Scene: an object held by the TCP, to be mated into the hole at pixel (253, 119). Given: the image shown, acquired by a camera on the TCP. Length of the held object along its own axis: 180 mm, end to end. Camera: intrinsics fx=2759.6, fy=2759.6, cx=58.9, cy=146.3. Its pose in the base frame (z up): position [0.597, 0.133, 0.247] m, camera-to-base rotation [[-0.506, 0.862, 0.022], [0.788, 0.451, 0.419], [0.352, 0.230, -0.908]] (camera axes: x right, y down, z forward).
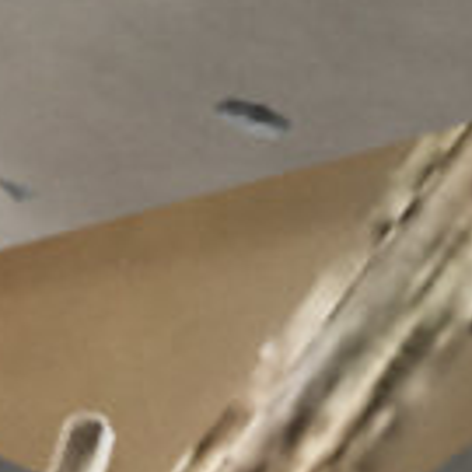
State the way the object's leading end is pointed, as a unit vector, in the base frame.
[-0.87, 0.03, -0.49]
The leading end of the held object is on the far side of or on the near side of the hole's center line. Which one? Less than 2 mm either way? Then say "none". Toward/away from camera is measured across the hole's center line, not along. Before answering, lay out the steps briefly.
Leading end at x=93, y=417, hole at x=253, y=119
Gap along the axis ≈ 17.4 mm
Pushed straight in, it lands at x=172, y=188
Its miss has a component of 91.9 px to the far side
Scale that way ≈ 5.38 px/mm
Offset = 91.9 / 5.38 = 17.1 mm
Final answer: far side
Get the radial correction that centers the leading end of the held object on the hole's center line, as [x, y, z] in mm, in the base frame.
[-6.7, -5.3, 15.2]
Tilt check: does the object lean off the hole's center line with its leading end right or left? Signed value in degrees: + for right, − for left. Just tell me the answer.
-1
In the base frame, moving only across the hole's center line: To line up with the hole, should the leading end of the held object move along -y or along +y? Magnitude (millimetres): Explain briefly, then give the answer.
Move right ≈ 3.6 mm, along [-0.20, 0.87, 0.45]
Move to the far side ≈ -17.1 mm, along [0.35, 0.50, -0.79]
y: 3.6 × 0.87 + -17.1 × 0.5 = -5.4 mm
Final answer: -y, 5.4 mm
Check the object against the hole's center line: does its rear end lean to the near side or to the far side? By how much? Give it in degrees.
near side, 6 deg
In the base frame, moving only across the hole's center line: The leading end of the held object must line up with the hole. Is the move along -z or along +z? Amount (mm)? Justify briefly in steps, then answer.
Move right ≈ 3.6 mm, along [-0.20, 0.87, 0.45]
Move to the far side ≈ -17.1 mm, along [0.35, 0.50, -0.79]
z: 3.6 × 0.45 + -17.1 × -0.79 = 15.1 mm
Final answer: +z, 15.1 mm
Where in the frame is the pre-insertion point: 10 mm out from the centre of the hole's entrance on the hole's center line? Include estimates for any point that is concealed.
x=206, y=259
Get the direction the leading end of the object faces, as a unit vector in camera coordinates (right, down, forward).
[0.29, -0.85, 0.44]
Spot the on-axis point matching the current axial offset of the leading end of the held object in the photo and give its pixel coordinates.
x=170, y=367
